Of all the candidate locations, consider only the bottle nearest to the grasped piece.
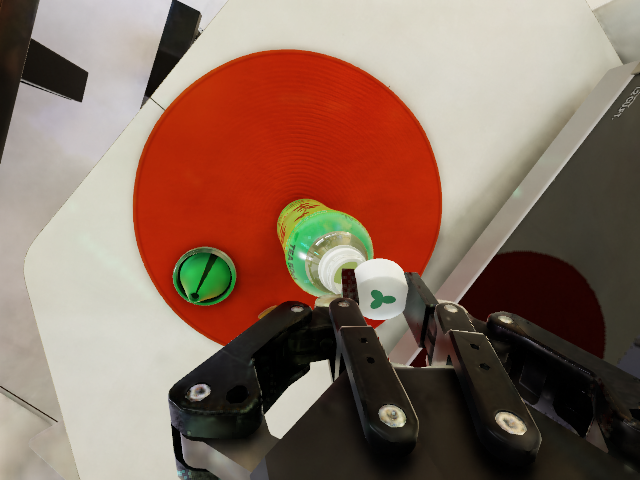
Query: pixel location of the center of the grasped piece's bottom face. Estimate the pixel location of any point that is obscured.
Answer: [377, 280]

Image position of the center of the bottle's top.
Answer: [351, 278]

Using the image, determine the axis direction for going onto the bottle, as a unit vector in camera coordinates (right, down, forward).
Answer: [-0.19, -0.20, 0.96]

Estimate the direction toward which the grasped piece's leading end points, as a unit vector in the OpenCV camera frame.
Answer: [0.04, -0.50, 0.87]

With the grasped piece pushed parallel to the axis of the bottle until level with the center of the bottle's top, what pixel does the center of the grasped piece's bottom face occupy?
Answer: [369, 273]

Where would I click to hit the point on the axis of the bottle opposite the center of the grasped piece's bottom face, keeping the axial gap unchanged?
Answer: [357, 286]

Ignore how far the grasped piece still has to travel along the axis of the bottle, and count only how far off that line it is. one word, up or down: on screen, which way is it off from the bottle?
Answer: up

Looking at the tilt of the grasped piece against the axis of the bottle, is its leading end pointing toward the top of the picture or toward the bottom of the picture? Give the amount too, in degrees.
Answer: up, 18 degrees

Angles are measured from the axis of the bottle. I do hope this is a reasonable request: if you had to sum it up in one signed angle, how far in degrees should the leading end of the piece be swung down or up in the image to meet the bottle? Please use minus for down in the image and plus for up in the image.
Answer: -18°

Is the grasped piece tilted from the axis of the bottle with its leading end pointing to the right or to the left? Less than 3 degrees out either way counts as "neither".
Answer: right

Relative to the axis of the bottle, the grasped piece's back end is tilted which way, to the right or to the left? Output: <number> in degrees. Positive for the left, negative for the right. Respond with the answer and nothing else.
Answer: 13

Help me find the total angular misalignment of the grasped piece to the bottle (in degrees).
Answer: 22 degrees
